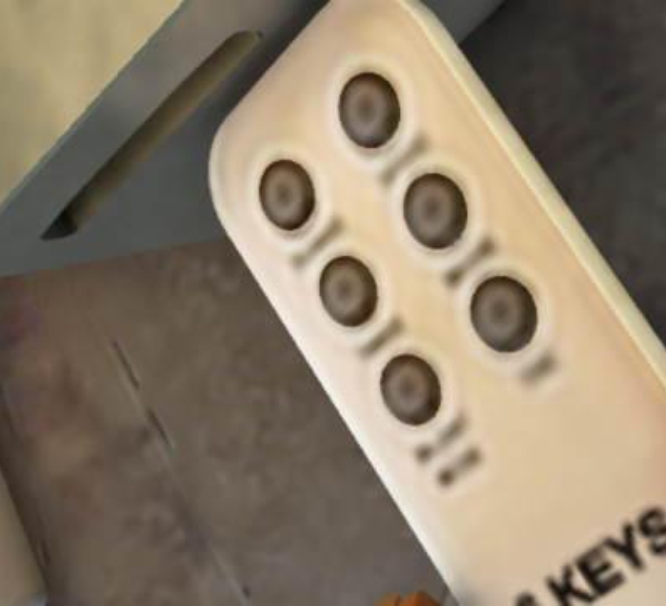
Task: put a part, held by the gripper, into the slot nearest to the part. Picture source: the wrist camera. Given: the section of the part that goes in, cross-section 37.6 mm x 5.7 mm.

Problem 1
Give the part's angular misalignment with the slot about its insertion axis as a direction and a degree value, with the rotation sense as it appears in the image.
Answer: anticlockwise 6 deg

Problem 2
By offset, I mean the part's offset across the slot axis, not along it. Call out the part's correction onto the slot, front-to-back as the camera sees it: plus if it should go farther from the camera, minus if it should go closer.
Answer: +4 mm

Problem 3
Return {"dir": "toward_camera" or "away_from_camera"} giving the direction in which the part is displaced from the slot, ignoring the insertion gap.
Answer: {"dir": "toward_camera"}

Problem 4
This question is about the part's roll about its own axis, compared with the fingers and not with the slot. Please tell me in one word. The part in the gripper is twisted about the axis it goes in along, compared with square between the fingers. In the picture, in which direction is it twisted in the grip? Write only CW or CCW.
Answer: CCW

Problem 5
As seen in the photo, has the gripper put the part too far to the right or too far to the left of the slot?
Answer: It has put it too far to the right.

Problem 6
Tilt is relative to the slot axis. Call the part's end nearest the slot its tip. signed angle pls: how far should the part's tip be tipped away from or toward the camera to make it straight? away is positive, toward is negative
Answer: -2°

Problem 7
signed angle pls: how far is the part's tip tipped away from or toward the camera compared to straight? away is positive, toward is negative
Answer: +2°

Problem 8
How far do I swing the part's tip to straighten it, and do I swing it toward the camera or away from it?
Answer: 2°, toward the camera
